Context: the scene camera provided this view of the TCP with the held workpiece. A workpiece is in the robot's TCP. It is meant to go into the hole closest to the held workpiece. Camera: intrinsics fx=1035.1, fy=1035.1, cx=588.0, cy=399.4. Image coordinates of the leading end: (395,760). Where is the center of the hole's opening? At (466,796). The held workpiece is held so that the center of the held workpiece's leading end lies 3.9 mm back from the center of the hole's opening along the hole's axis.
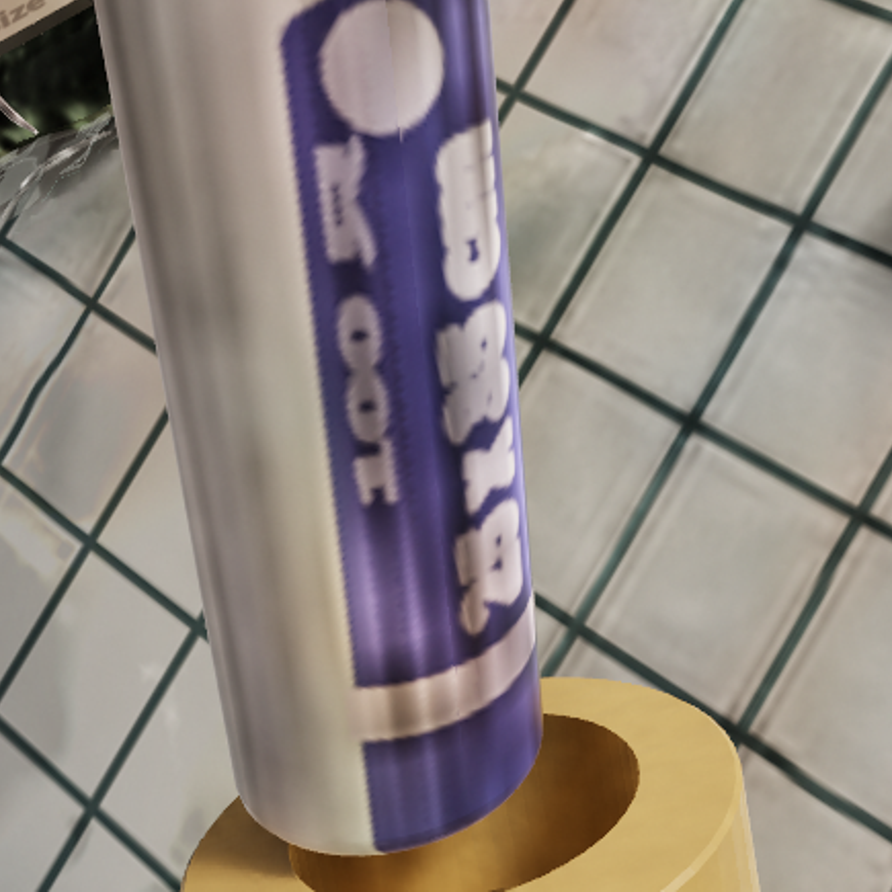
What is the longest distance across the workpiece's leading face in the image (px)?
297 px
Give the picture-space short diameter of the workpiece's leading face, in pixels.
178 px
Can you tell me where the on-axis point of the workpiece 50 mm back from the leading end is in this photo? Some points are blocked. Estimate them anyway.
(348,386)
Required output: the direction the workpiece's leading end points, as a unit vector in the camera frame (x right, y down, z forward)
[0.05, 0.95, 0.31]
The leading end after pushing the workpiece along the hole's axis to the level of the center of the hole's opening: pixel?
(400,788)
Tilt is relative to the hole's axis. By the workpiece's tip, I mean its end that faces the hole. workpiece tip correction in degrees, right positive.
4
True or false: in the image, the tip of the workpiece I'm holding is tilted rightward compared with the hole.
False
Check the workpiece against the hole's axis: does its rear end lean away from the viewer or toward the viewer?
toward
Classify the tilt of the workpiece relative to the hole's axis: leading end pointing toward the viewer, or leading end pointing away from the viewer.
away
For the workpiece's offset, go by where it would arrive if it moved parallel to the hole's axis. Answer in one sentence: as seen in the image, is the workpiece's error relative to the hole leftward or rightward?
Its error is leftward.
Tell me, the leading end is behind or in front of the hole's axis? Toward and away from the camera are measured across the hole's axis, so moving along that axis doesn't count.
behind
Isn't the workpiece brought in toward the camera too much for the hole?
No
